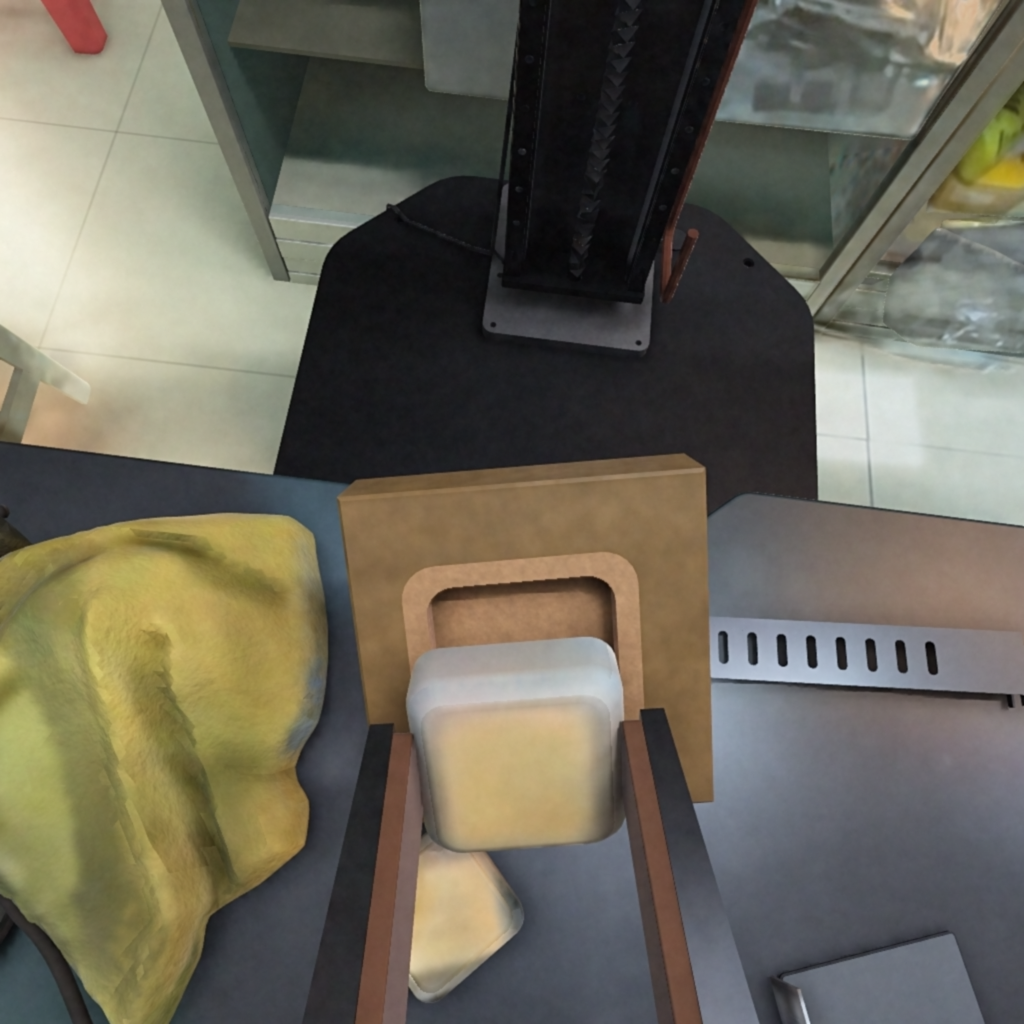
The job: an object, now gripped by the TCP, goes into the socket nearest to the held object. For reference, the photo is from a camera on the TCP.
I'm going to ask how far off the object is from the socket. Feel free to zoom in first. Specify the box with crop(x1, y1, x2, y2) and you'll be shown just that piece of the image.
crop(270, 500, 660, 890)
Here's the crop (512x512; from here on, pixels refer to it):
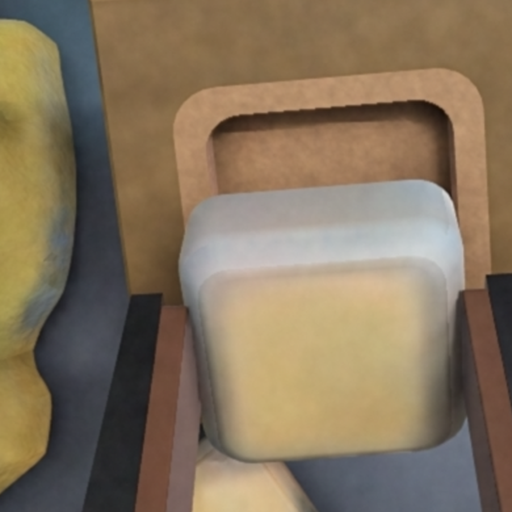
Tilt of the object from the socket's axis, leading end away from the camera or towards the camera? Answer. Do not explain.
towards
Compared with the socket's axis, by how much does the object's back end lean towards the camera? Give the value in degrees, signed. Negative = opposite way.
-8.4
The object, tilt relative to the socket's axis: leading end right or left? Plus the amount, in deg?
left, 0.1°
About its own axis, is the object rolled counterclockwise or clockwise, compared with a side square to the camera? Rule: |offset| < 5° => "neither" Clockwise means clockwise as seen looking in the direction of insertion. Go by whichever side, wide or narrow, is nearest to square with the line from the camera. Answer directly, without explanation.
neither
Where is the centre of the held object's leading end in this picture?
(327, 295)
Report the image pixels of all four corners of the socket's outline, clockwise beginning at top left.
(201, 116), (452, 96), (464, 325), (227, 343)
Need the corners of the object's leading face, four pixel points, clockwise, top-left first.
(182, 192), (451, 172), (459, 389), (214, 405)
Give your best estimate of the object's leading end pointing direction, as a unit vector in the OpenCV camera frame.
[0.00, -0.36, 0.93]
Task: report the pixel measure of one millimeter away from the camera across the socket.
6.1
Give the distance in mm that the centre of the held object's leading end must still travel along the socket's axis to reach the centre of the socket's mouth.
22 mm
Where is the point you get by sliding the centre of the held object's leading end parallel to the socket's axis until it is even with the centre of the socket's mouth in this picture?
(326, 223)
